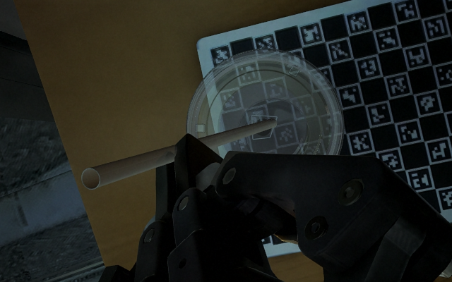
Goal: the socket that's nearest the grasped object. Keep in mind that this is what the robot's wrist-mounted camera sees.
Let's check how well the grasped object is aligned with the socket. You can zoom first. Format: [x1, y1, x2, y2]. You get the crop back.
[220, 70, 320, 170]
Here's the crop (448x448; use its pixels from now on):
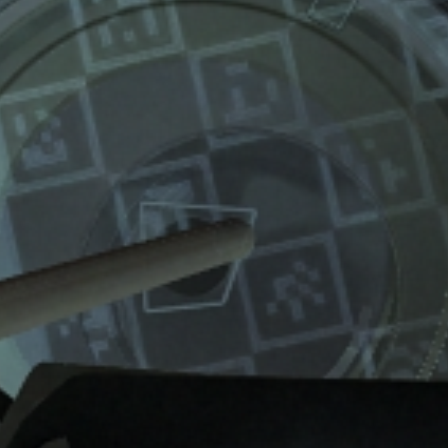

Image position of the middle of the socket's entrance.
(191, 246)

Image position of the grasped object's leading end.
(234, 238)

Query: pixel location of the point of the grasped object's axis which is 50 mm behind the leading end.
(129, 270)

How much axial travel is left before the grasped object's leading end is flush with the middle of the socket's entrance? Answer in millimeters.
Unclear when looking along the axis: roughly 0 to 29 mm. A side view would settle it.

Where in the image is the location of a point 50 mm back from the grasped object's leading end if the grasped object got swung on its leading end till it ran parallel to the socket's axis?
(203, 222)

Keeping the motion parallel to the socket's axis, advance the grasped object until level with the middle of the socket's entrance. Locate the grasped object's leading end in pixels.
(237, 240)

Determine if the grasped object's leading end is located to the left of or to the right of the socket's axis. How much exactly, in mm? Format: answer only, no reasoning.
Right, 7 mm

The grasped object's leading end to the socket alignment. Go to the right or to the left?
Left

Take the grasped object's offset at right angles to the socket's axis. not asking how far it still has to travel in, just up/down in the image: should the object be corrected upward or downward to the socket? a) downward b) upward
a

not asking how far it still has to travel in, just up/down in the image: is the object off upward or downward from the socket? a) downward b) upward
b

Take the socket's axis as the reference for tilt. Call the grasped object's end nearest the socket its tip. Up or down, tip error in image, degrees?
Up 6°

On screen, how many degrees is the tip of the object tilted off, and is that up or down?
6°, up
